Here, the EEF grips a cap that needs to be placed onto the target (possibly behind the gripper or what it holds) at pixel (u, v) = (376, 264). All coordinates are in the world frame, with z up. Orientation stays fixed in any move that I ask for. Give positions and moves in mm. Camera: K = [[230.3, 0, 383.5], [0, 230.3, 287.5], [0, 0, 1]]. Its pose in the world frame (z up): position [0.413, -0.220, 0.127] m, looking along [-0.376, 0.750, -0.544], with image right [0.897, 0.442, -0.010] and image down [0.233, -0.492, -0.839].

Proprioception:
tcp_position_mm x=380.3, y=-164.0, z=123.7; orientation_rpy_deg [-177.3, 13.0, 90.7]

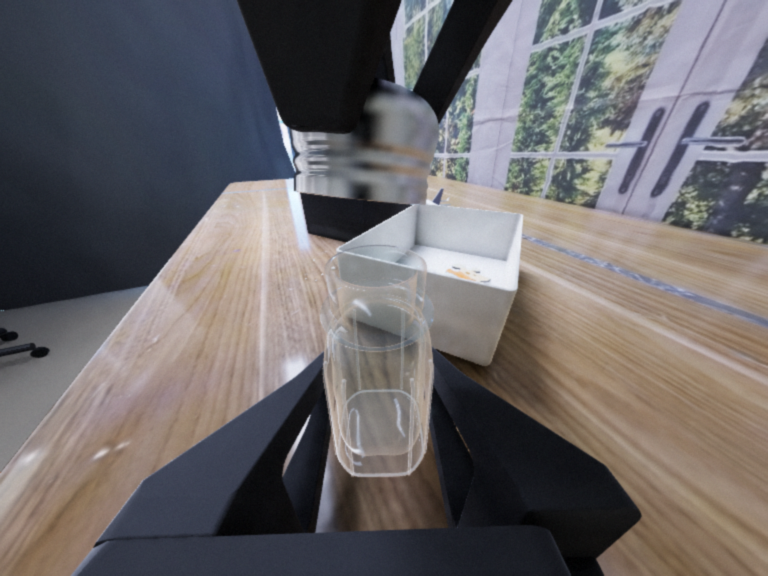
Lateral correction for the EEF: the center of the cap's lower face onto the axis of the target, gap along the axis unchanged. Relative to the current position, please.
x=3.9, y=-0.6, z=0.0
